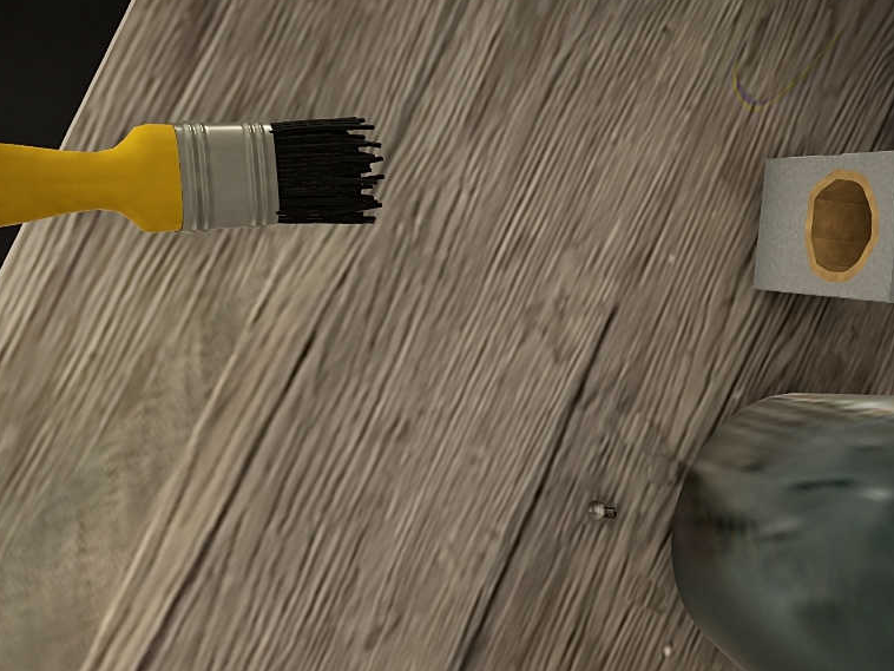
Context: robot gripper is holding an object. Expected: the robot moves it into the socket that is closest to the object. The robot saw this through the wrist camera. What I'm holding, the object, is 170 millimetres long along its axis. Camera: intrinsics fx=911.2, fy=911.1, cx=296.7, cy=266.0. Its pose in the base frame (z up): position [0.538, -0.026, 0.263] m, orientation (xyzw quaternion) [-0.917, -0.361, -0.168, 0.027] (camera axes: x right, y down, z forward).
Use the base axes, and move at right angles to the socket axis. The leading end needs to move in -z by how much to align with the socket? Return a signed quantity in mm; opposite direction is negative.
-0.2
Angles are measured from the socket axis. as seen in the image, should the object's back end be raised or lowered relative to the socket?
it should be raised.
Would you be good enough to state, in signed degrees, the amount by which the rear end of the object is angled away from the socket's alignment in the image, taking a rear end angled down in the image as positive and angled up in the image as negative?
+7°
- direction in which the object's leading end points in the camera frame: [0.85, -0.09, 0.51]
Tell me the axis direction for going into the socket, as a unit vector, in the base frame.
[0.78, 0.62, 0.00]
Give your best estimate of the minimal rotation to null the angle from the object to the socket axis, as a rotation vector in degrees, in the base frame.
[7, -9, -8]
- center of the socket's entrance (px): (841, 225)
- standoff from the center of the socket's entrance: 172.9 mm
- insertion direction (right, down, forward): [0.94, 0.07, 0.33]
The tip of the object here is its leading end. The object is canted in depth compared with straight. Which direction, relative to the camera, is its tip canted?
Away from the camera
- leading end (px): (367, 169)
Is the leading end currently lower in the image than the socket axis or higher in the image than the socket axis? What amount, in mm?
0.5 mm higher
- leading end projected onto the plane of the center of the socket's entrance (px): (840, 223)
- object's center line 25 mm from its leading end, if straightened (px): (280, 159)
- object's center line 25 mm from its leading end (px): (288, 173)
